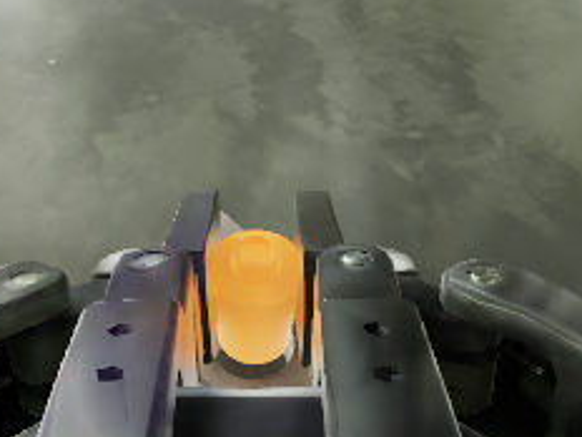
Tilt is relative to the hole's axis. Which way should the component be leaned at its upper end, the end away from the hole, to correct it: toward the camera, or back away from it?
Toward the camera
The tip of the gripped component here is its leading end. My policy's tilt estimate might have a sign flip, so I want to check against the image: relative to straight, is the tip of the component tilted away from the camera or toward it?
The tip is tilted toward the camera.
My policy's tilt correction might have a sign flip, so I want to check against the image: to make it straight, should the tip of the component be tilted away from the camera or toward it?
The tip should be tilted away from the camera.
